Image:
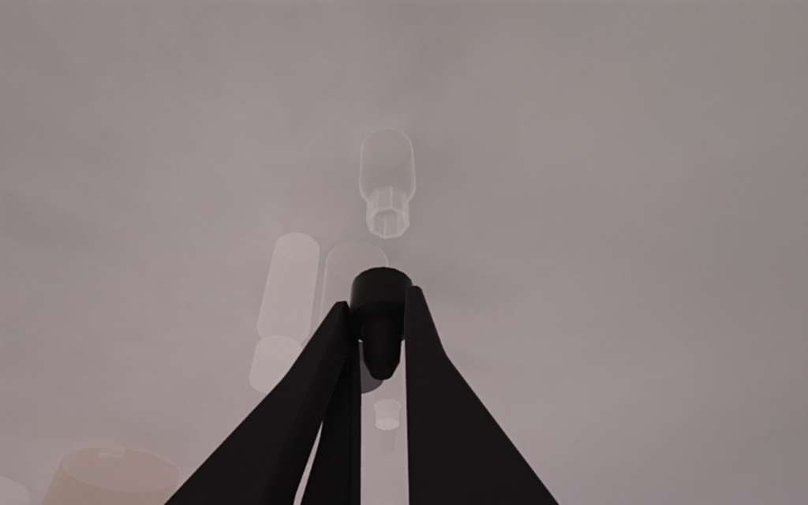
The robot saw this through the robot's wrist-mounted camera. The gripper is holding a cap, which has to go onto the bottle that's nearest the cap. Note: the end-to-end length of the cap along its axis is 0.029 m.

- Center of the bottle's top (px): (387, 223)
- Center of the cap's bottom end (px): (382, 289)
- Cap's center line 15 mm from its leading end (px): (381, 329)
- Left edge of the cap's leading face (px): (350, 289)
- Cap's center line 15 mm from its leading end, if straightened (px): (382, 331)
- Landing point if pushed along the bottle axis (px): (382, 234)
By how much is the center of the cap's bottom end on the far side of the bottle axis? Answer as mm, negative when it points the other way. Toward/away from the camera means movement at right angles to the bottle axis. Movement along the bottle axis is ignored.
5
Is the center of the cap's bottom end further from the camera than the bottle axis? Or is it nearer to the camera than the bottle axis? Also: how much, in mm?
5 mm further
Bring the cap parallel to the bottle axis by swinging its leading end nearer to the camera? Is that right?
Yes
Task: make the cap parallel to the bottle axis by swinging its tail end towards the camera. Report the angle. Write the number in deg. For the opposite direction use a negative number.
-2.9
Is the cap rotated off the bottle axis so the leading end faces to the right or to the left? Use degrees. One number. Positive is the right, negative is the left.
1.2
